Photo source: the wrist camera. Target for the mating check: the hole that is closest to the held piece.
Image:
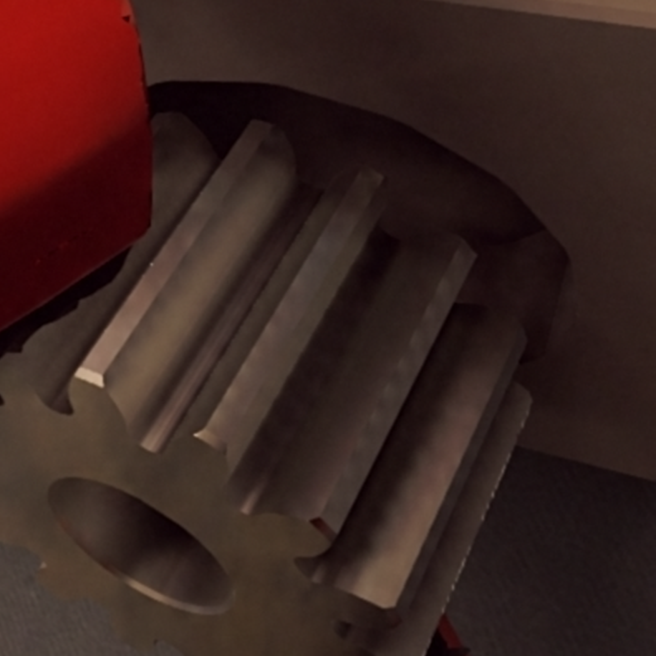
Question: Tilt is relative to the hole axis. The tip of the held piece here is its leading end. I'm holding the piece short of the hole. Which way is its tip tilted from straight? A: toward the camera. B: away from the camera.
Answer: B
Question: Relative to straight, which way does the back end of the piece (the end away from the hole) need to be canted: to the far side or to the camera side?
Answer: Far side
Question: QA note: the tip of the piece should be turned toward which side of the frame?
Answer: Left
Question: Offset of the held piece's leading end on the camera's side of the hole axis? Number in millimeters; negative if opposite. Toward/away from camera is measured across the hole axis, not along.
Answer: +0.4
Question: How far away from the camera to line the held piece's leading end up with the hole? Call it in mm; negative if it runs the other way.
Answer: +0.4
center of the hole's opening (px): [310, 245]
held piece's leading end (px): [286, 301]
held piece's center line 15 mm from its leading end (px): [203, 439]
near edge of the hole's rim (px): [361, 106]
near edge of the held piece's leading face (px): [348, 150]
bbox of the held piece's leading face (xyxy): [74, 109, 533, 465]
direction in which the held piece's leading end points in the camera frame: [0.50, -0.66, 0.56]
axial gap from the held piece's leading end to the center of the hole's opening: 6.0 mm
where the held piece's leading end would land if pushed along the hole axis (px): [308, 242]
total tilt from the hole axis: 12.0°
